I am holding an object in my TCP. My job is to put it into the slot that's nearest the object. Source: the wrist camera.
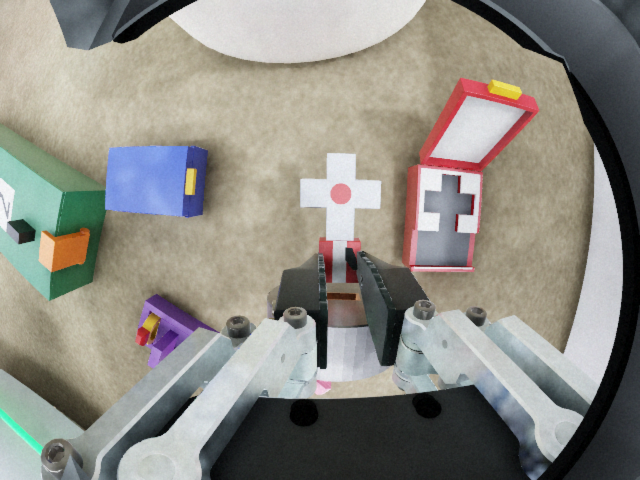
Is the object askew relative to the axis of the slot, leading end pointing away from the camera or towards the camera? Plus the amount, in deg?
away, 5°
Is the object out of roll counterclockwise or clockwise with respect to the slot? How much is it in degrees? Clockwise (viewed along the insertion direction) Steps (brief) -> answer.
Across its leading end, its midline runs from x=318, y=279 to x=358, y=279
Matched to the slot, that would run from x=318, y=279 to x=358, y=279
So it's rolled about 0°
Final answer: 0°
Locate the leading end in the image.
x=338, y=279
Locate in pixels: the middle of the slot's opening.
x=336, y=296
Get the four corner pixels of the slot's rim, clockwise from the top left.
x=317, y=292, x=356, y=293, x=358, y=300, x=316, y=298
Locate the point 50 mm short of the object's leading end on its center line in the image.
x=341, y=167
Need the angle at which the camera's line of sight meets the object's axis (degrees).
68°
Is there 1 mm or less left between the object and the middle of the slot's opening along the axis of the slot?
no
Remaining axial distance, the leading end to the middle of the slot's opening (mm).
8.1 mm
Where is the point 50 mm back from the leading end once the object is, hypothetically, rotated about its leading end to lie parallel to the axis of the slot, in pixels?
x=343, y=168
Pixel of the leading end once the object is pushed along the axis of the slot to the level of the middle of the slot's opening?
x=337, y=296
